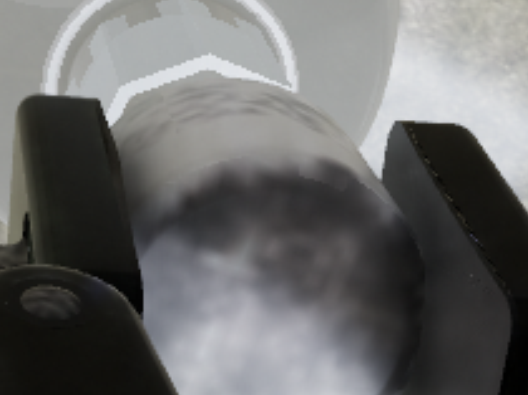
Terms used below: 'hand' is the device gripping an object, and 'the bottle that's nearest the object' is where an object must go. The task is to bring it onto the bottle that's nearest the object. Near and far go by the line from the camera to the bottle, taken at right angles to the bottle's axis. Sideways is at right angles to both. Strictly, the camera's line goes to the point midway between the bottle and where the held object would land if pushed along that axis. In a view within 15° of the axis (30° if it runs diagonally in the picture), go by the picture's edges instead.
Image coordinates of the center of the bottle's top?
(200, 168)
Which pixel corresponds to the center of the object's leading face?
(221, 224)
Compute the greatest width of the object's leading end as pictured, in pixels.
308
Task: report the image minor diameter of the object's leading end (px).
285
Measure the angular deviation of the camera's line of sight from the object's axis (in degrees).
23
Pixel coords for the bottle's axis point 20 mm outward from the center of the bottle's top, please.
(235, 256)
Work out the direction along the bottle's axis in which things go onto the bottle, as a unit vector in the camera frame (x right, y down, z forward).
[0.01, -0.27, 0.96]
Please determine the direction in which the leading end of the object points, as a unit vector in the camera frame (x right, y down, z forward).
[0.01, -0.22, 0.97]
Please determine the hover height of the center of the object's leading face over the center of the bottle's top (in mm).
7.4
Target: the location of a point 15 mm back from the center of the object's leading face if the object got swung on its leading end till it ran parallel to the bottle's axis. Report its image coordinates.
(249, 295)
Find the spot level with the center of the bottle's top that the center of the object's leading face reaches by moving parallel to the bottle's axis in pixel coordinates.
(209, 193)
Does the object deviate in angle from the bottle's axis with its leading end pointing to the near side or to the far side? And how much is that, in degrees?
3 deg to the far side
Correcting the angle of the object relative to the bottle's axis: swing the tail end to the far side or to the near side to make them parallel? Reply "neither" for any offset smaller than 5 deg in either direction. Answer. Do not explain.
neither
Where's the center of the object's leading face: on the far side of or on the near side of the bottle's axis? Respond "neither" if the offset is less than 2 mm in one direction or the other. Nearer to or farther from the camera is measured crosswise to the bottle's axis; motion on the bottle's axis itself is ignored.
Far side
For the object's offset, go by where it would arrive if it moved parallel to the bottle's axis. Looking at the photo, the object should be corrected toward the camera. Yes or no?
Yes
